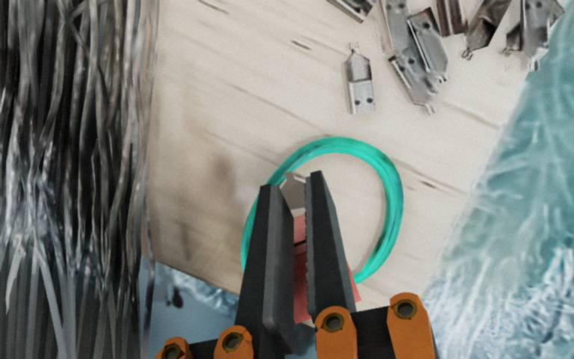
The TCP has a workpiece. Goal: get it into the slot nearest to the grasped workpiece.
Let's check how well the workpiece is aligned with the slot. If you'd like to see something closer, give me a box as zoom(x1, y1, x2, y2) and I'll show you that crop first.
zoom(250, 140, 380, 270)
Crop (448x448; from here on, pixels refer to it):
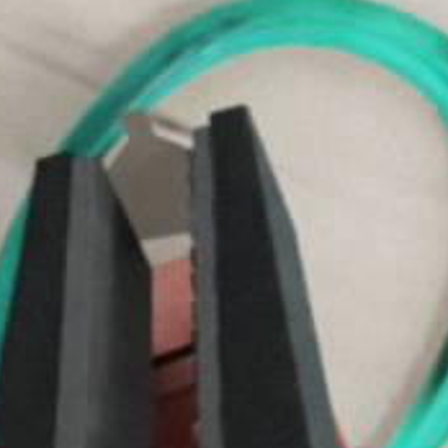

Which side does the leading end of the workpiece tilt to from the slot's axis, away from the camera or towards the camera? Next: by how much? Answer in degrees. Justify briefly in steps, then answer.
If it were straight, the workpiece would be seen about 78° from end-on
It's seen about 53° from end-on
Its back end leans 78 - 53 = 25° towards the camera, so its leading end points away from the camera
Answer: Away, 25°

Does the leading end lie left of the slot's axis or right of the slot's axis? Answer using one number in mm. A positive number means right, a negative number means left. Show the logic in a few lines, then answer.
Leading end at [181, 242], slot at [200, 345]
Gap along the axis ≈ 13.2 mm
Pushed straight in, it lands at [219, 343]
Its miss has a component of 18.6 px right
Scale that way ≈ 8.27 px/mm
Offset = 18.6 / 8.27 = 2.2 mm
Answer: 2.2

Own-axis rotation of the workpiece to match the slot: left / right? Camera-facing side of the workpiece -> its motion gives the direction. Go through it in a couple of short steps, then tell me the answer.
Across its leading end, its midline runs from [133, 251] to [230, 234]
Matched to the slot, that would run from [133, 261] to [228, 224]
So it's rolled about 18° left
Answer: Right

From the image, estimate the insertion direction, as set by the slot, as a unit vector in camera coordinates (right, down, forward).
[0.35, 0.93, 0.14]

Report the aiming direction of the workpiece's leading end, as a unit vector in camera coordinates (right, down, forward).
[0.33, 0.77, 0.55]

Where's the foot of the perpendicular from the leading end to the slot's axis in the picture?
[162, 246]
